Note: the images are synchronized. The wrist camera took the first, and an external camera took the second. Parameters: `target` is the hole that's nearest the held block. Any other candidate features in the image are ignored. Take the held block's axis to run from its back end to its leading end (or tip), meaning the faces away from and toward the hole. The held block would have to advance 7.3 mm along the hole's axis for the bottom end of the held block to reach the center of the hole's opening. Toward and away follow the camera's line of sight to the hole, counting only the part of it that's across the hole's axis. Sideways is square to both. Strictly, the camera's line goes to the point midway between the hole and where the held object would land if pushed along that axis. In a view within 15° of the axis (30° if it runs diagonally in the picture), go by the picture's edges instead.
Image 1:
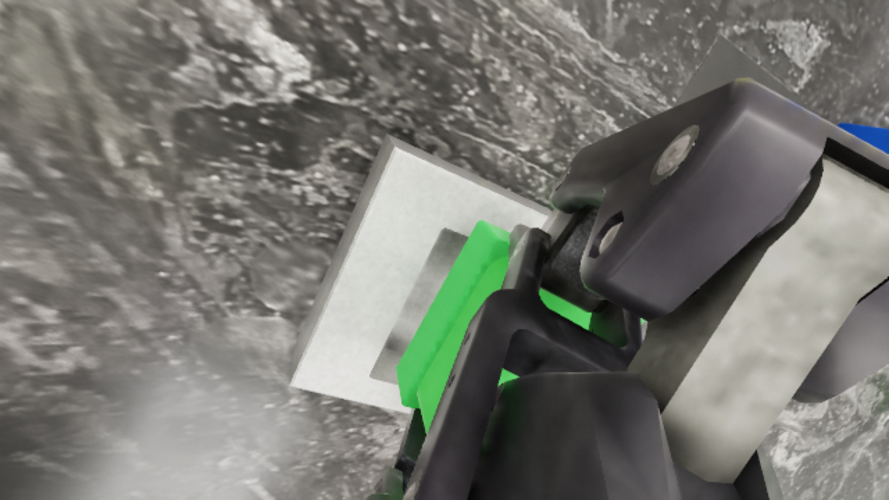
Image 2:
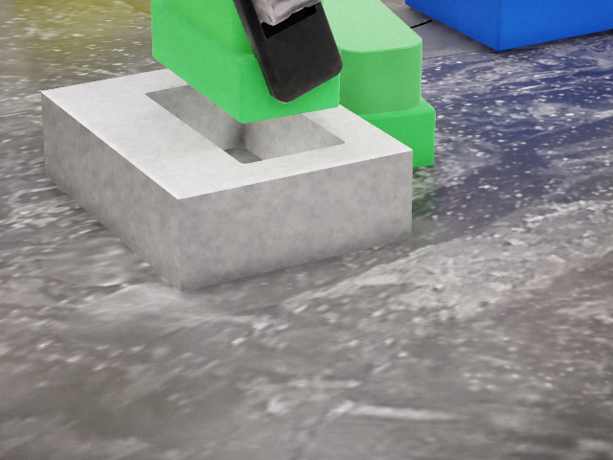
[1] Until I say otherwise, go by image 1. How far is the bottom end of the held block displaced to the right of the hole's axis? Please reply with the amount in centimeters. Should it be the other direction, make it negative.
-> 1.05
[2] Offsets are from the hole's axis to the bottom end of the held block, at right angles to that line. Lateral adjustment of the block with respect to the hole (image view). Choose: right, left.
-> Left
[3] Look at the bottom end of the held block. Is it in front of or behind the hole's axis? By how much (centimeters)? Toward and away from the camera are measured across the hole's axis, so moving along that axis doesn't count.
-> In front, 0.23 cm
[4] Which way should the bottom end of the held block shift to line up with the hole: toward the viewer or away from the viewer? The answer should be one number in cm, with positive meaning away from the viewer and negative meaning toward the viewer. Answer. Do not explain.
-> 0.23
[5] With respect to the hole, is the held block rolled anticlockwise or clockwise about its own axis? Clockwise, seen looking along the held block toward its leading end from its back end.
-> Clockwise
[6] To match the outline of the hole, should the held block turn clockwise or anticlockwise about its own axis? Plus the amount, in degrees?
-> Anticlockwise, 1.6°
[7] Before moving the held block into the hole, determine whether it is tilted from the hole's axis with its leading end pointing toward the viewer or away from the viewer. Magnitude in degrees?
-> Toward, 0.6°
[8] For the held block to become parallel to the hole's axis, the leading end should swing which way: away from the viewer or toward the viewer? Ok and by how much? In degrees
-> Away, 0.6°
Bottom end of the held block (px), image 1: (472, 312)
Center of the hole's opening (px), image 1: (444, 319)
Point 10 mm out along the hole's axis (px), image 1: (450, 334)
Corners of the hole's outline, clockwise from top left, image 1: (443, 226), (522, 258), (444, 397), (367, 377)
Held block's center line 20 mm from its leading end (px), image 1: (490, 345)
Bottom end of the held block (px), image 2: (243, 81)
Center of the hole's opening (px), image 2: (242, 117)
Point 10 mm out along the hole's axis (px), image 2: (241, 84)
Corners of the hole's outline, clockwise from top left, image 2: (143, 93), (241, 75), (347, 143), (242, 164)
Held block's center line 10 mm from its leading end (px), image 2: (243, 48)
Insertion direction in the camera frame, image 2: [0.00, 0.92, 0.40]
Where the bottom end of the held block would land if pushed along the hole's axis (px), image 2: (243, 104)
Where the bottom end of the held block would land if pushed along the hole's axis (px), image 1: (467, 302)
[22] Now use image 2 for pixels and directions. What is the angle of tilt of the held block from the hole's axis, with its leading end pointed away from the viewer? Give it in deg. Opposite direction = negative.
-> 0.1
